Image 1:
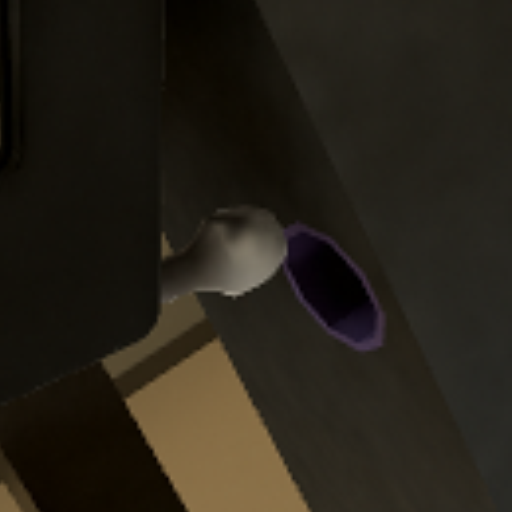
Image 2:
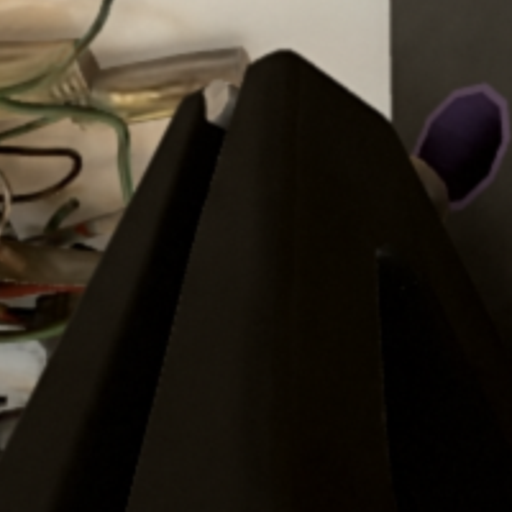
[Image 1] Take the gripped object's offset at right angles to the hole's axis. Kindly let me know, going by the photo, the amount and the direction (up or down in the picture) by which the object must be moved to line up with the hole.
Down, 6.0 mm
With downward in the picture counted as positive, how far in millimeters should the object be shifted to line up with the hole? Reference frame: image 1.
+6.0 mm
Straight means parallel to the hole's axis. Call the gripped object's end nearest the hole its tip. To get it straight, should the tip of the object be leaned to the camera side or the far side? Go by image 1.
Lean it 6° to the far side.
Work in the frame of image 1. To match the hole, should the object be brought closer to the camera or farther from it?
Farther
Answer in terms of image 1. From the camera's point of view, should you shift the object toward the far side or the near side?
The far side
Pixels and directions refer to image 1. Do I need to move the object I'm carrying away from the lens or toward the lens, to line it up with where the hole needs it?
I need to move it away from the lens.
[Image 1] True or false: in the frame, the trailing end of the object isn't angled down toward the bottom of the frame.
True
